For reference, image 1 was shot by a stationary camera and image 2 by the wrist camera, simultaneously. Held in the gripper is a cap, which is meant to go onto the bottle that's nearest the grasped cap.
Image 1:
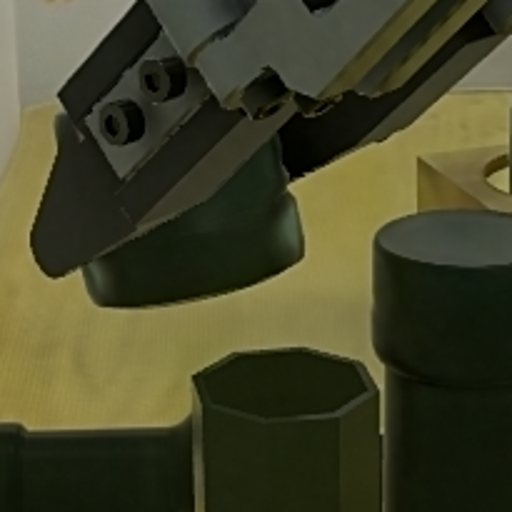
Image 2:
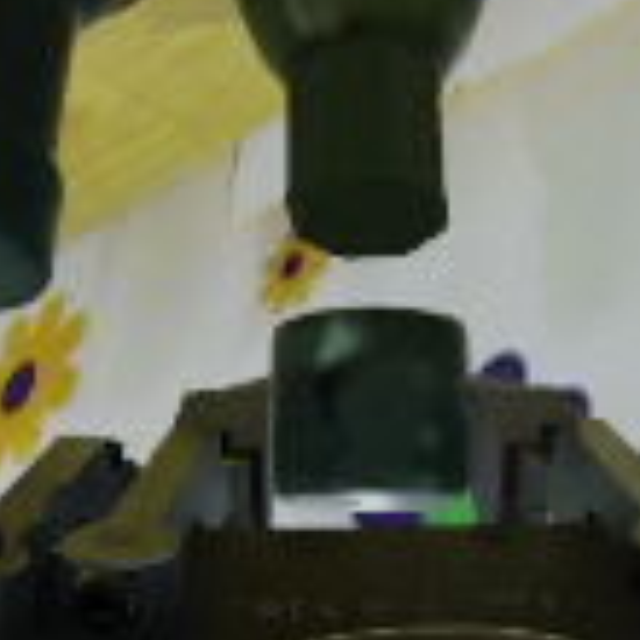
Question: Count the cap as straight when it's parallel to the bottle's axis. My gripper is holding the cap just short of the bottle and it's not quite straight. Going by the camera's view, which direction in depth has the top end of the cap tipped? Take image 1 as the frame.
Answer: Away from the camera
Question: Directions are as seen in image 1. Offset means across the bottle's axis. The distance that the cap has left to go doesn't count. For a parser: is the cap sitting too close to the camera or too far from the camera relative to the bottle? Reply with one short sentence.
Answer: It is too far from the camera.
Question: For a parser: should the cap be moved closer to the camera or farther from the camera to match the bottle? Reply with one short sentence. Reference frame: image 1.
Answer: It should be moved closer to the camera.
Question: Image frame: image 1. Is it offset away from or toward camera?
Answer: Away
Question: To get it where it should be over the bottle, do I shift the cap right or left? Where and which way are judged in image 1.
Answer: right
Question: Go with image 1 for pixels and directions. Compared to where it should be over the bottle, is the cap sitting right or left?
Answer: left
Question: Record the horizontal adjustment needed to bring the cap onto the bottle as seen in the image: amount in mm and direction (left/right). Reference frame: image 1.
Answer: 11.4 mm right
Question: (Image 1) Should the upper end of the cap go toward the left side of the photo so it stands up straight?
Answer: No
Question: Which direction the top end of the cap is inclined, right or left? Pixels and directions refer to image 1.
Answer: It is inclined to the left.
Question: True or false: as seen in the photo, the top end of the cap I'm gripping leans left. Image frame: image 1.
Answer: True
